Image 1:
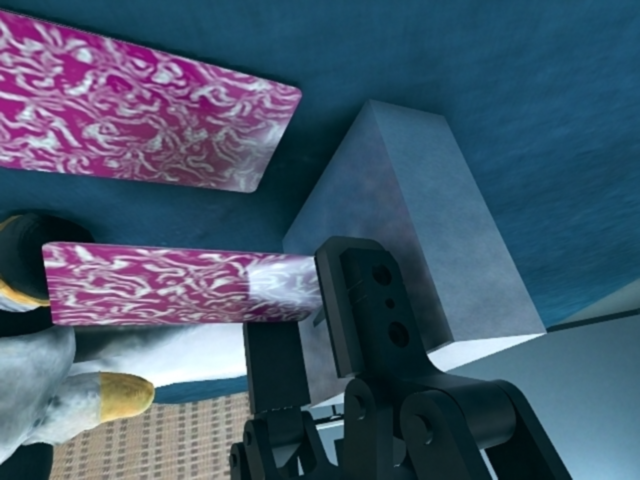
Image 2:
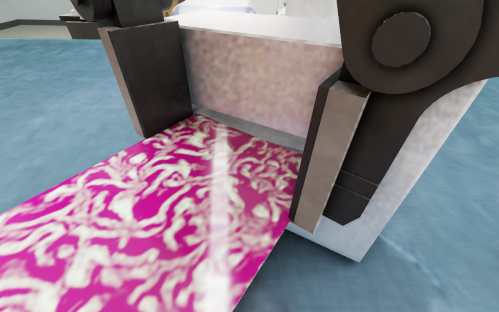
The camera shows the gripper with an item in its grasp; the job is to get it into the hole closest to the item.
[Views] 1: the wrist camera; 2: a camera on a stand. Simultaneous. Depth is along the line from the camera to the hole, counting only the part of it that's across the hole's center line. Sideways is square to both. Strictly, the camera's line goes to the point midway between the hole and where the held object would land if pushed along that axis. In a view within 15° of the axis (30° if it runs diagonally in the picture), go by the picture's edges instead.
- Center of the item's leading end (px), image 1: (335, 294)
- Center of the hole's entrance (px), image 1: (343, 293)
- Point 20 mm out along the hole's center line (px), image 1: (293, 294)
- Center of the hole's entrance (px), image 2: (255, 130)
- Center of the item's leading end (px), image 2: (251, 134)
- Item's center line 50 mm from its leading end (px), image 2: (125, 236)
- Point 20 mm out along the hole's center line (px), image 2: (226, 161)
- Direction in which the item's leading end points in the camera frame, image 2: [0.57, -0.52, 0.63]
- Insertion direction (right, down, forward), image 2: [0.48, -0.57, 0.67]
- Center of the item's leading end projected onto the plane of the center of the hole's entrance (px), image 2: (255, 130)
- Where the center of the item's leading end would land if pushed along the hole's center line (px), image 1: (343, 293)

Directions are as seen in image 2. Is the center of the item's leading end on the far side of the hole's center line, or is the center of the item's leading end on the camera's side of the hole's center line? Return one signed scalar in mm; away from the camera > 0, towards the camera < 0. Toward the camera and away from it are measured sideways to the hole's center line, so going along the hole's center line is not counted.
0

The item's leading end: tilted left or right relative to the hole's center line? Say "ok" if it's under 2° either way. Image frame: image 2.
Right

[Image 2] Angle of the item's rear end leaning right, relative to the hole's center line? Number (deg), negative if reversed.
-5
